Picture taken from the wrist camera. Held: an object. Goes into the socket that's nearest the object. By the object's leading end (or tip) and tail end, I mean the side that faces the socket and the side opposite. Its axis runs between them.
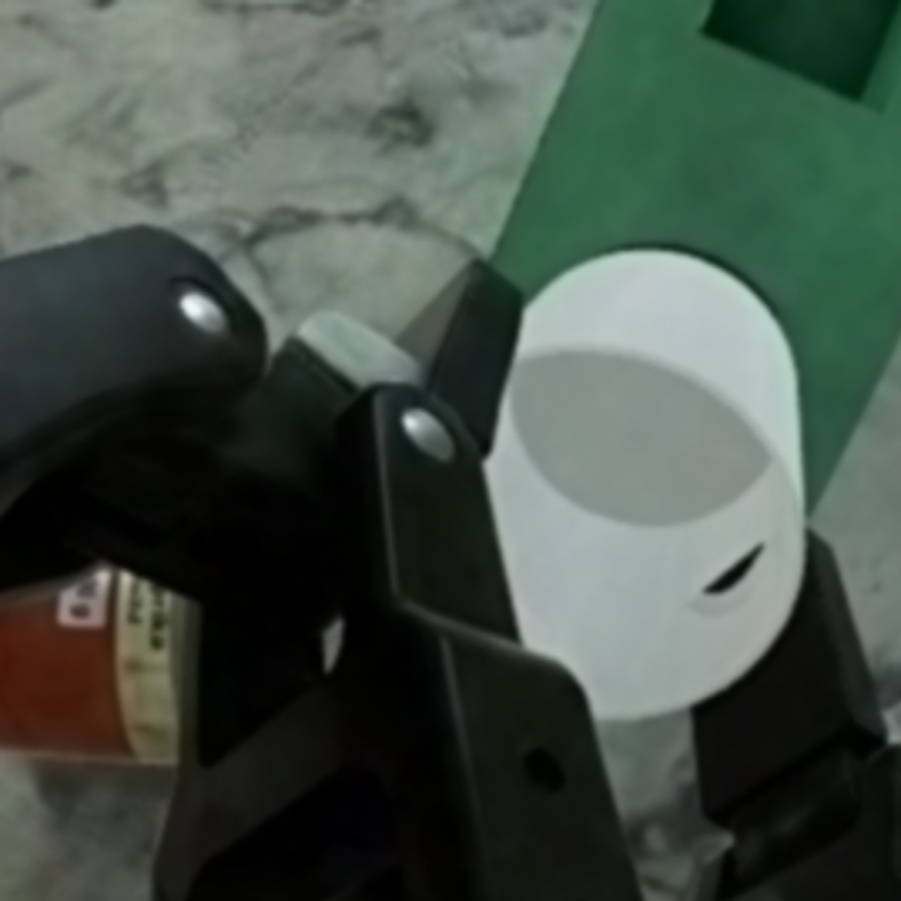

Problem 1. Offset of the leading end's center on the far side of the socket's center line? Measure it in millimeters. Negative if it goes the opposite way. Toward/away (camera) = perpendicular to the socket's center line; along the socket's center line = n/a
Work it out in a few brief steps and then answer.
Leading end at (648, 394), socket at (651, 386)
Gap along the axis ≈ 11.5 mm
Pushed straight in, it lands at (651, 375)
Its miss has a component of 11.5 px to the near side
Scale that way ≈ 5.92 px/mm
Offset = 11.5 / 5.92 = 1.9 mm
Final answer: -1.9

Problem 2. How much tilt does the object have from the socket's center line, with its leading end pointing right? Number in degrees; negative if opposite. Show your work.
Leading end at (648, 394)
30 mm back along its center line: (617, 475)
If it were straight, that would be at (637, 460)
The difference has a component of 17.4 px left
At about 8.12 px/mm, that's 17.4 / 8.12 = 2.1 mm
Its tail end leans asin(2.1 / 30) = 4° that way, so its leading end points right
Final answer: 4

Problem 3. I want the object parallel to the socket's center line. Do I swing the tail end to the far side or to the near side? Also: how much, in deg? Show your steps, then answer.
Leading end at (648, 394)
30 mm back along its center line: (617, 475)
If it were straight, that would be at (637, 460)
The difference has a component of 18.3 px to the far side
At about 7.53 px/mm, that's 18.3 / 7.53 = 2.4 mm
Its tail end leans asin(2.4 / 30) = 5° that way, so its leading end points to the near side
Final answer: 5° to the near side

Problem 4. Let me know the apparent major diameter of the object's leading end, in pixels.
293

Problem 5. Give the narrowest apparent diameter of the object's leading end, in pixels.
277
